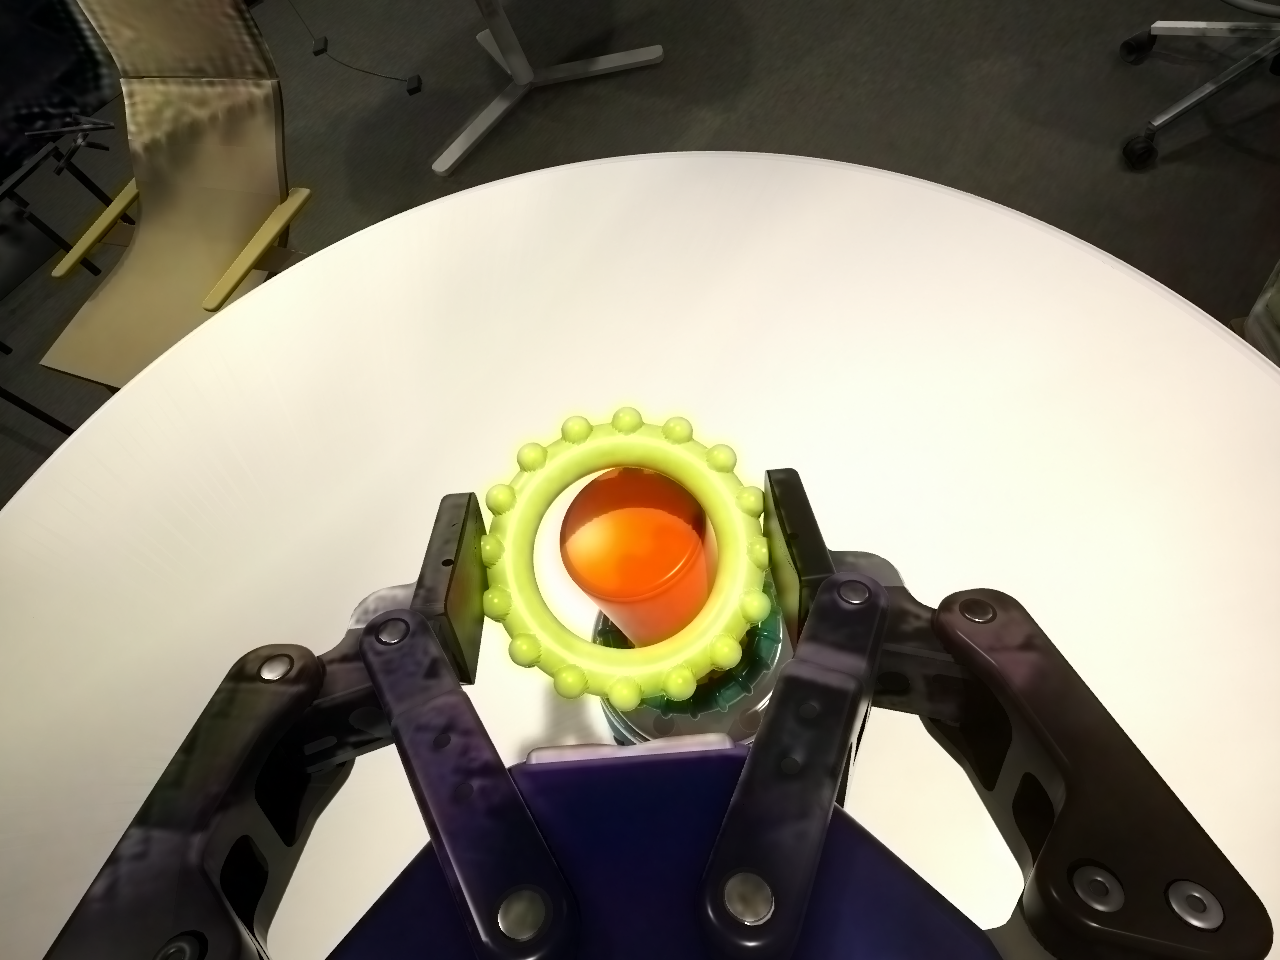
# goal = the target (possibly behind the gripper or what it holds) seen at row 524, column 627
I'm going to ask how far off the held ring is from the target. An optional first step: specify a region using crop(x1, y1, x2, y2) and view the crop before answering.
crop(420, 280, 850, 710)
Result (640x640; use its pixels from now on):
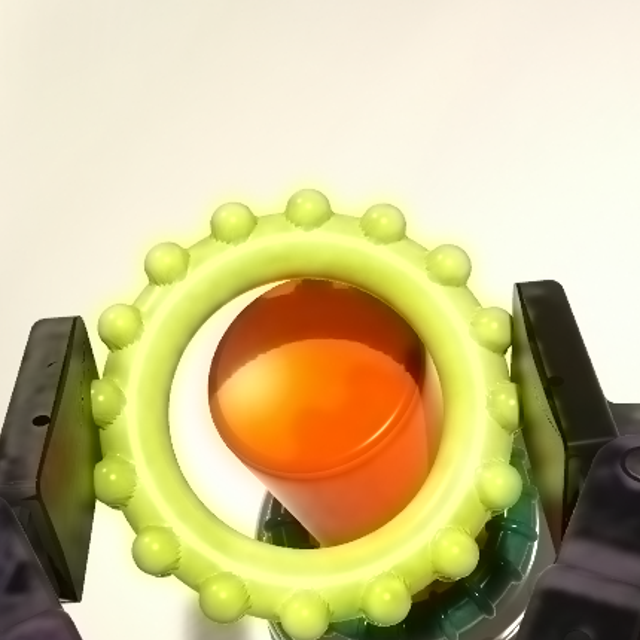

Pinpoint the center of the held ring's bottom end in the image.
(307, 417)

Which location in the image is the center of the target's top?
(309, 364)

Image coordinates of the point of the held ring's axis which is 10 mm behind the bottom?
(306, 407)

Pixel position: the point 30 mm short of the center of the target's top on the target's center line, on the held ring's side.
(252, 278)

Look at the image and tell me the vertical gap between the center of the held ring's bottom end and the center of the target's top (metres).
0.013 m

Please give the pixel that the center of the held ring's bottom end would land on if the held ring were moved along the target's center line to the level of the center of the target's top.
(330, 448)

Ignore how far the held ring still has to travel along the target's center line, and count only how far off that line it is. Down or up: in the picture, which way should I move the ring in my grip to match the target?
up

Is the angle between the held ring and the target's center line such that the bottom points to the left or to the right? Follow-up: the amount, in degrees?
left, 15 degrees

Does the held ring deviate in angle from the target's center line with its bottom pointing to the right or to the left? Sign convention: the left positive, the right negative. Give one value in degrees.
15

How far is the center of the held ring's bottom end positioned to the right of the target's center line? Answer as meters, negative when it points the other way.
0.004

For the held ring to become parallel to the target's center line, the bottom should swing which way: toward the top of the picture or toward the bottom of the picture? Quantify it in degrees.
down, 16 degrees

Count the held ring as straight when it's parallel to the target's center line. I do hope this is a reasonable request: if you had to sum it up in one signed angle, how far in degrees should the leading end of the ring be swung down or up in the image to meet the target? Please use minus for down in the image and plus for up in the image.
-16°
